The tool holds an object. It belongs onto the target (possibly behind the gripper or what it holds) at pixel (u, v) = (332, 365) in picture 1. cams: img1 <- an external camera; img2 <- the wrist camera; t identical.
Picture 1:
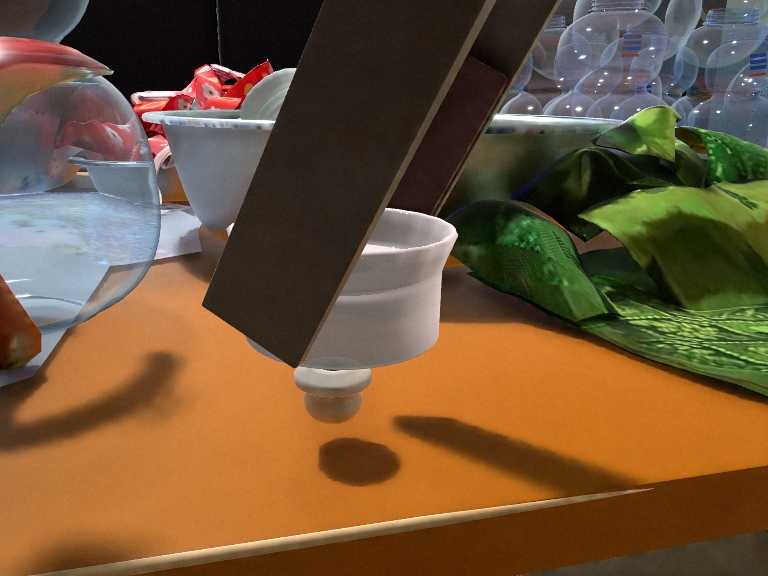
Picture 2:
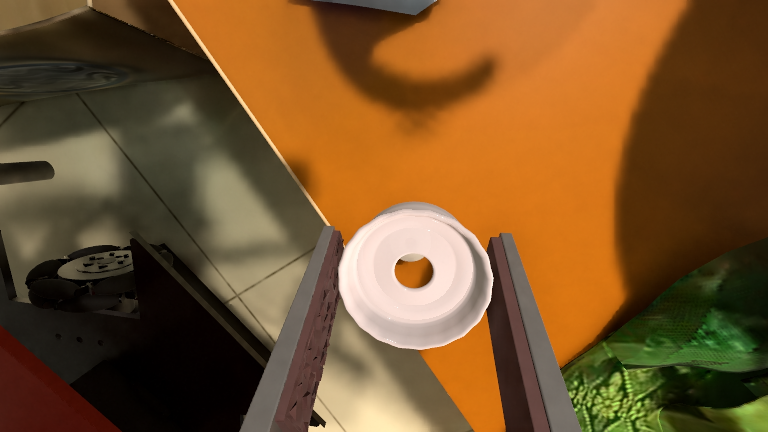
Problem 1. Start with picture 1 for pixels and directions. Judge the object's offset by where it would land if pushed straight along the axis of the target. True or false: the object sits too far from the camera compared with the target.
True
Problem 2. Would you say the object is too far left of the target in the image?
No
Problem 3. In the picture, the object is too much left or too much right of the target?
Too much right
